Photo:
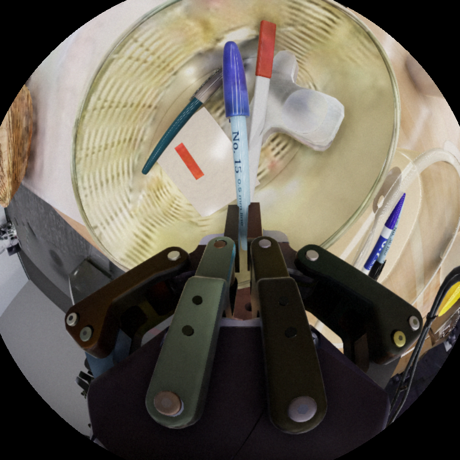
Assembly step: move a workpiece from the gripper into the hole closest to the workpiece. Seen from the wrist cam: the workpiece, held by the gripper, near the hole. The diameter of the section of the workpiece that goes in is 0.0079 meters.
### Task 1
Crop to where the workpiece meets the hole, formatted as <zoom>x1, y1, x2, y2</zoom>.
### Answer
<zoom>170, 190, 300, 320</zoom>
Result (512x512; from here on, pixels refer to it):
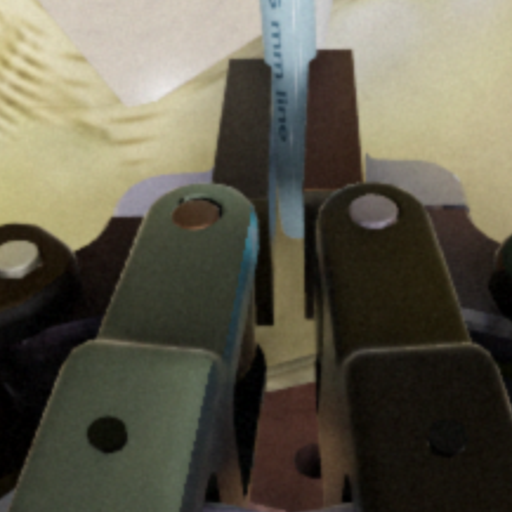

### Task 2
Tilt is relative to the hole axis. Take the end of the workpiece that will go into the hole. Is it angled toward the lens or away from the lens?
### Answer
Toward the lens

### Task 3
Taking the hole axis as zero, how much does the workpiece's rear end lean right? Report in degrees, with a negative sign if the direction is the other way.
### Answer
-5

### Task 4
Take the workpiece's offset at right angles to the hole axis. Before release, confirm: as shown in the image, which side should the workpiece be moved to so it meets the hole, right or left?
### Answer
Right

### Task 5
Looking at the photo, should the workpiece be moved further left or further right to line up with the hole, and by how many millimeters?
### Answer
Further right, 8.3 mm

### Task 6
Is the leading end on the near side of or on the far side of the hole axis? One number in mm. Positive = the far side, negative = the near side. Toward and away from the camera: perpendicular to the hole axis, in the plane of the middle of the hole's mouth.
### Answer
1.0
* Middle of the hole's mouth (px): (315, 460)
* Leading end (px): (298, 232)
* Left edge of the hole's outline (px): (293, 458)
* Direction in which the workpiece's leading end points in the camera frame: [0.07, 0.90, 0.44]
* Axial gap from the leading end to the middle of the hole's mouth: 66.4 mm
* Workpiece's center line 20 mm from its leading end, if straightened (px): (304, 131)
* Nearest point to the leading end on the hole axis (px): (345, 240)
